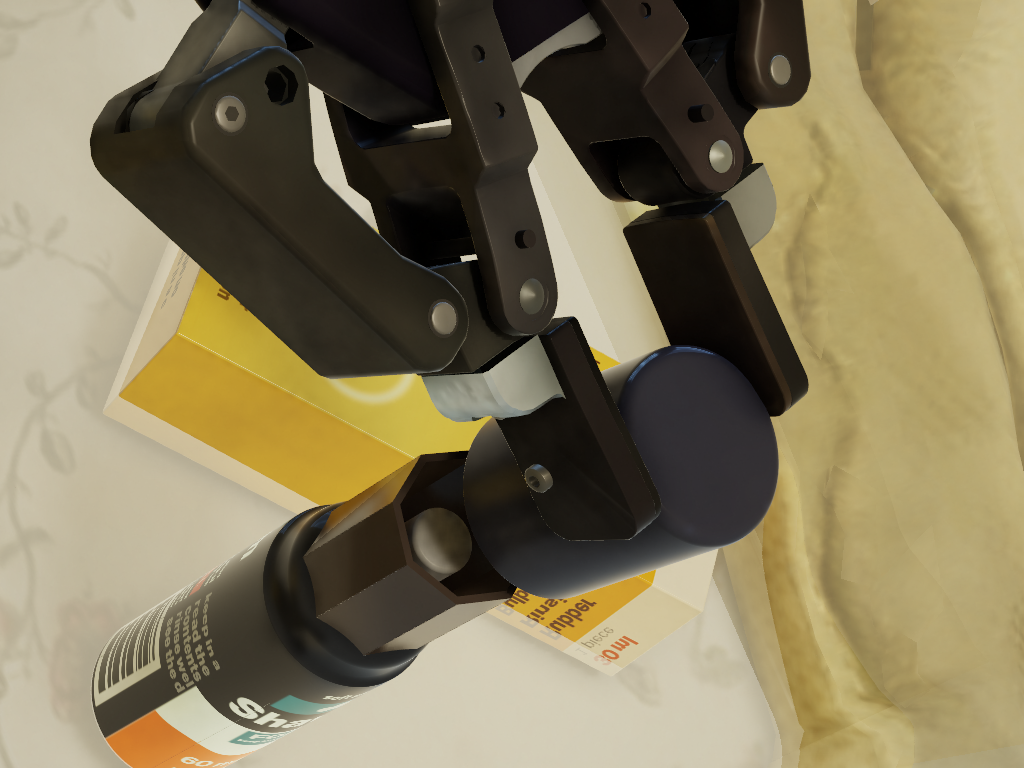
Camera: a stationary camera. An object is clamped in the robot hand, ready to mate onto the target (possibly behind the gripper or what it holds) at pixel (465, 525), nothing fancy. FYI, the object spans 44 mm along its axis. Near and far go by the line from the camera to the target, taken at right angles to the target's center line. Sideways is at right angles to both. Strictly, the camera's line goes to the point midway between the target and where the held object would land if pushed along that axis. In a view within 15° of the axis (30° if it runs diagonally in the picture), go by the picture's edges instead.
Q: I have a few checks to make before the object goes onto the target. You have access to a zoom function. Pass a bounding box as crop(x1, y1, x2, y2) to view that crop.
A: crop(300, 328, 740, 768)
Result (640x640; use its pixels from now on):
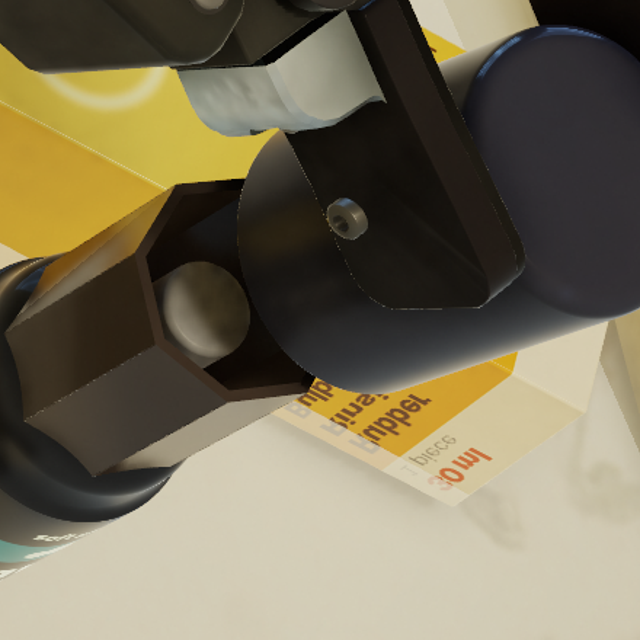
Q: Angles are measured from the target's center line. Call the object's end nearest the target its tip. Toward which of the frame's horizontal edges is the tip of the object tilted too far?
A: Toward the top edge
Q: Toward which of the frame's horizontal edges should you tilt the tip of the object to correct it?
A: Toward the bottom edge
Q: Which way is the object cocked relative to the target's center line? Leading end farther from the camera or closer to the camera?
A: closer
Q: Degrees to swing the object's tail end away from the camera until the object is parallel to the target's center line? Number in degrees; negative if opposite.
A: -3
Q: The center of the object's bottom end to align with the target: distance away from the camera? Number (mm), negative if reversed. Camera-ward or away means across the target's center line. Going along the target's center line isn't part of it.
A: -13
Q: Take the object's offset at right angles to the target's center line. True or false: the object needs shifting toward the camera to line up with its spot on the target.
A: True
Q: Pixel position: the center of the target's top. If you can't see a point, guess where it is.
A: (241, 287)
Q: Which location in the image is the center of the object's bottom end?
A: (354, 252)
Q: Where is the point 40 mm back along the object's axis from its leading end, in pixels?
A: (568, 174)
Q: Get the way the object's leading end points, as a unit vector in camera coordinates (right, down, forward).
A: [-0.59, 0.24, 0.77]
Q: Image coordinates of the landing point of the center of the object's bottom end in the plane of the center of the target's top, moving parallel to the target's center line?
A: (332, 264)
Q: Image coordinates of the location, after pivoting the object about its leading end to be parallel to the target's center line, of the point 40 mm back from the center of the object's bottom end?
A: (537, 147)
